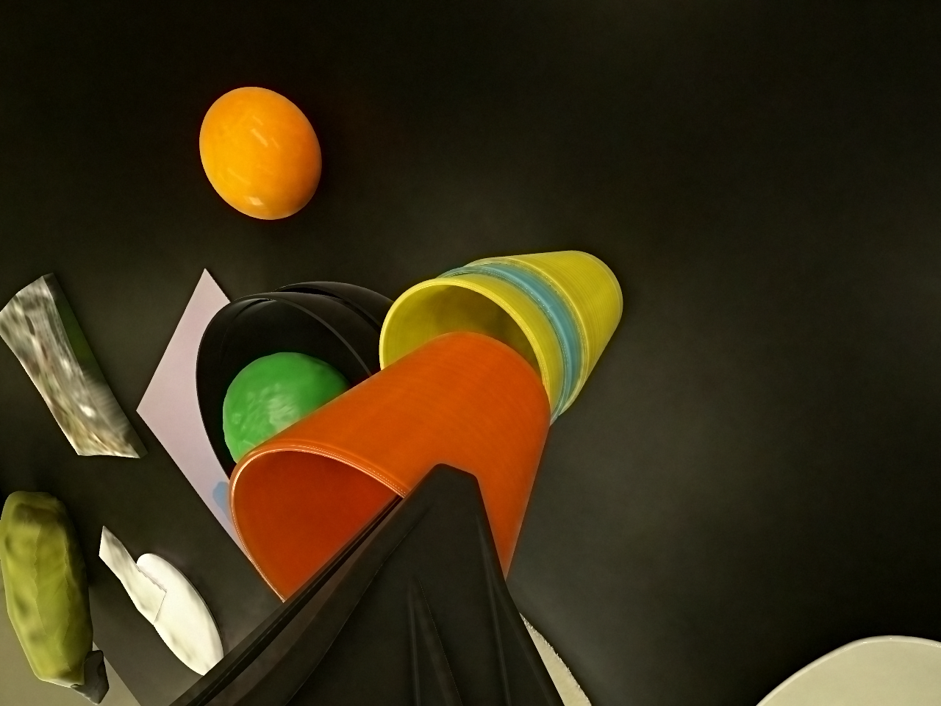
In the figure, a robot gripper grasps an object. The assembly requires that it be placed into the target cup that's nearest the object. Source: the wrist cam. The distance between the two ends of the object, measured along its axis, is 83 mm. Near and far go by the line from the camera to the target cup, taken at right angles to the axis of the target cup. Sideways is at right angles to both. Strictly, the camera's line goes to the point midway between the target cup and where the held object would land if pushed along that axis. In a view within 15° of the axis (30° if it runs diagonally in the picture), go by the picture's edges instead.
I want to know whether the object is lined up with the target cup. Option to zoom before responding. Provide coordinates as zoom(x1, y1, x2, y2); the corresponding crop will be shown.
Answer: zoom(310, 170, 730, 590)
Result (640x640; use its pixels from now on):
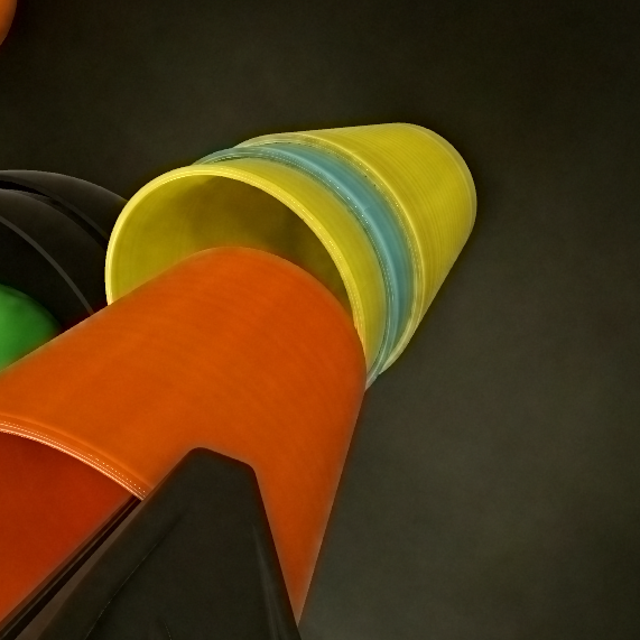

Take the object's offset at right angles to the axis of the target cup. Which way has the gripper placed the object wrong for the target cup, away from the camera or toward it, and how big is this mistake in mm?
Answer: Toward the camera, 12.7 mm.

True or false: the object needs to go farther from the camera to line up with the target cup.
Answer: True

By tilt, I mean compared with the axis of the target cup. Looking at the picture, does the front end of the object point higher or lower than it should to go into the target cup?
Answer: higher

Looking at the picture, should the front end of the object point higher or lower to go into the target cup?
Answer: lower
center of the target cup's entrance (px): (224, 315)
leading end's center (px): (258, 346)
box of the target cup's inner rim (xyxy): [112, 174, 353, 443]
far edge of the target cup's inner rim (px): (142, 373)
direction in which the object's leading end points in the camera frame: [0.42, -0.47, 0.78]
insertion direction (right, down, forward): [0.52, -0.32, 0.79]
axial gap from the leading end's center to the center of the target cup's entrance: 11.5 mm
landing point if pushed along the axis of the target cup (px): (281, 329)
